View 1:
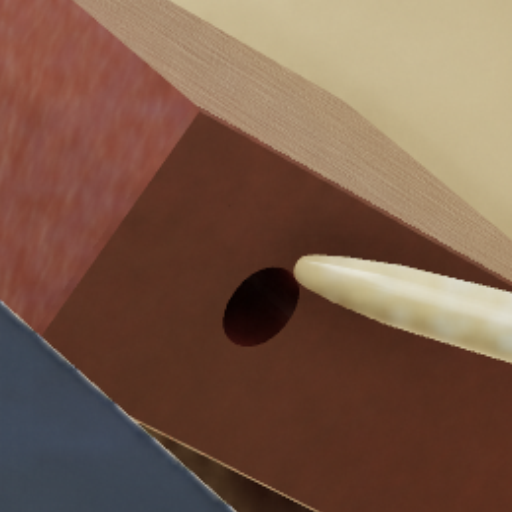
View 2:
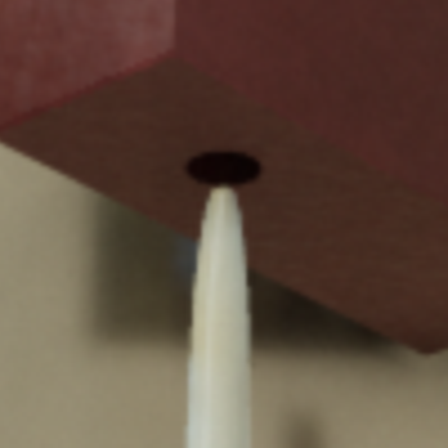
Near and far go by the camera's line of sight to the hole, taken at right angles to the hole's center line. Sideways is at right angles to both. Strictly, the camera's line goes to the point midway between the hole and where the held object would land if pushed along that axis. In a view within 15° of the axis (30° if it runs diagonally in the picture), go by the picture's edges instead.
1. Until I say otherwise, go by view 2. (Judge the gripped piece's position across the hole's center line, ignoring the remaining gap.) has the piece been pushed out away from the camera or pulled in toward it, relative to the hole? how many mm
pulled in toward the camera, 8.5 mm
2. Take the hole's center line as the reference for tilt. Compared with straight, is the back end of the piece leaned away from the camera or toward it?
Toward the camera
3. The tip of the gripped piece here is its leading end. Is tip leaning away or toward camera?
away
